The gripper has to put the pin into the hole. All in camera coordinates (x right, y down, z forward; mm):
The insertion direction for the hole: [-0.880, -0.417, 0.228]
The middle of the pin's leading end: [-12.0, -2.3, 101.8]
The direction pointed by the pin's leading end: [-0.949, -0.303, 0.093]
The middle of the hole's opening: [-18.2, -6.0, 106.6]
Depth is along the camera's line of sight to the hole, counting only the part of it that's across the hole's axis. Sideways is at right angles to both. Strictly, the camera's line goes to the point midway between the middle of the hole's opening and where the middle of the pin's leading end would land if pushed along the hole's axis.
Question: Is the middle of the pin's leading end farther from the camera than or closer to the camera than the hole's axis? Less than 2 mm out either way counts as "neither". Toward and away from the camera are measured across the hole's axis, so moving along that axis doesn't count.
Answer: closer
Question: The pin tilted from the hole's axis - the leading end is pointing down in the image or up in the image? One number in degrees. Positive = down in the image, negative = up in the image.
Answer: 8
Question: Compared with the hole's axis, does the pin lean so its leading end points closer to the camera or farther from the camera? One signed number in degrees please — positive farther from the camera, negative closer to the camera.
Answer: -8
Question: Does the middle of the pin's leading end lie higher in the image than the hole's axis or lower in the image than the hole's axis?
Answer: lower
